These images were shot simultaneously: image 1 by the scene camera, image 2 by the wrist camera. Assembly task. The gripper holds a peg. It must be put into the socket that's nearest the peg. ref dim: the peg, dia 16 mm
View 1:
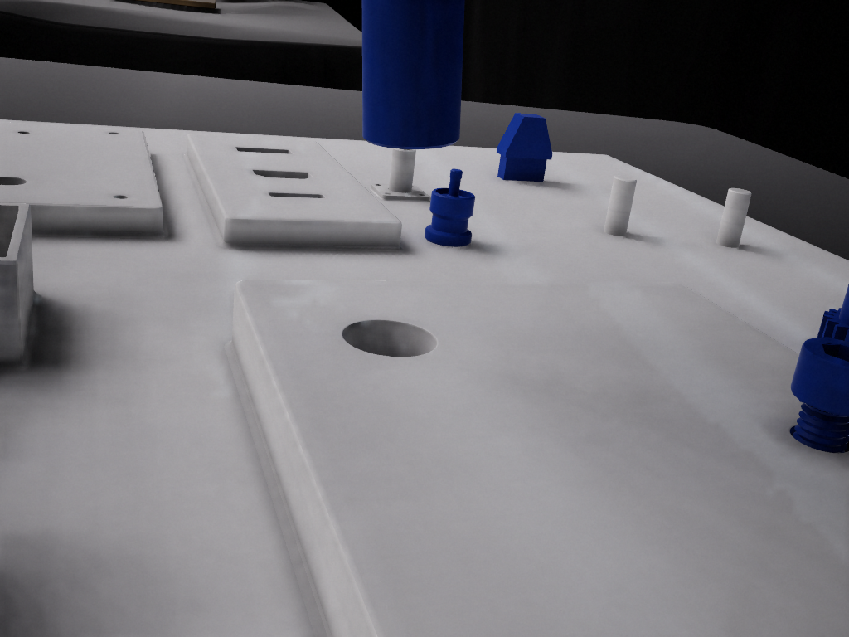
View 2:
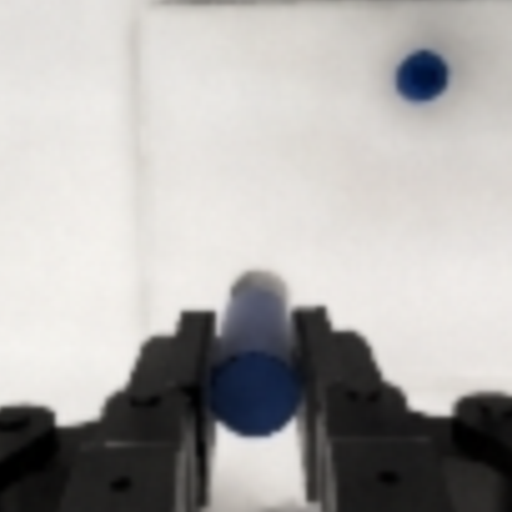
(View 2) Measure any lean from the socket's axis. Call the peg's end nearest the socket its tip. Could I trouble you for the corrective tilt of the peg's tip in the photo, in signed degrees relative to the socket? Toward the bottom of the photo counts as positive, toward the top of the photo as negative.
+5.8°
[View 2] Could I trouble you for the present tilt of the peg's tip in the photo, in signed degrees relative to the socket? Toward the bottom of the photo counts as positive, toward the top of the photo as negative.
-5.8°
